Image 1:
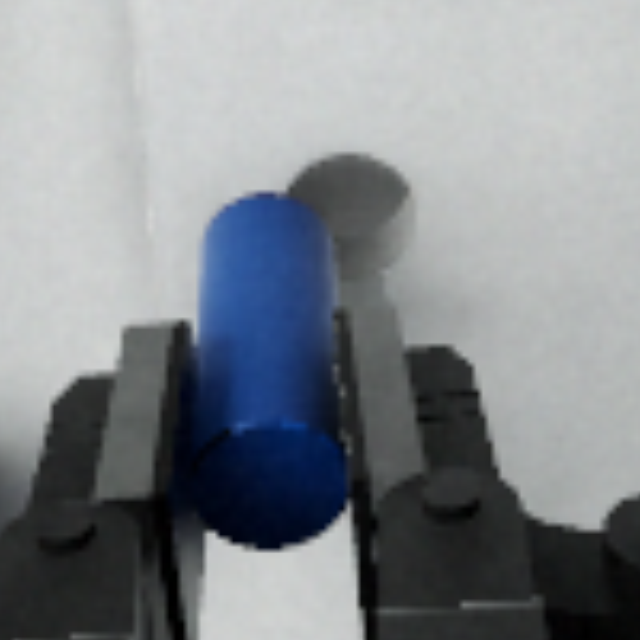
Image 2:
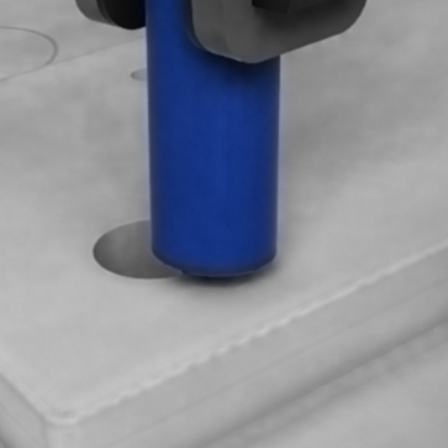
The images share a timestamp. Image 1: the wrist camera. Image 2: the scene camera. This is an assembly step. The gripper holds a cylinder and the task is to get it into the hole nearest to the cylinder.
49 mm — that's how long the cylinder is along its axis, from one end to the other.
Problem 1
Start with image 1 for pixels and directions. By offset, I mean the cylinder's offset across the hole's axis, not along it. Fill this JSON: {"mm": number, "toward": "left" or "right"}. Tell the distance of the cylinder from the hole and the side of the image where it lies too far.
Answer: {"mm": 10.1, "toward": "left"}
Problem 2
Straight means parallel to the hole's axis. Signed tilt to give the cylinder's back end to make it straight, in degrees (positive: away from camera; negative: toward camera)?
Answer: -4.4°
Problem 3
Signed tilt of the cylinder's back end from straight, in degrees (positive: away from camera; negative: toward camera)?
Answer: +4.4°
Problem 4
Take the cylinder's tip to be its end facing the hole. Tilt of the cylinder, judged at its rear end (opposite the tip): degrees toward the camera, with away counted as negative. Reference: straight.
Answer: -4.4°
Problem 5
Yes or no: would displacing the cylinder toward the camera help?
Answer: Yes
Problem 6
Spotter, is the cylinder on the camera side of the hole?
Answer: No
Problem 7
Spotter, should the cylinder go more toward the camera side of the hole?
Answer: Yes
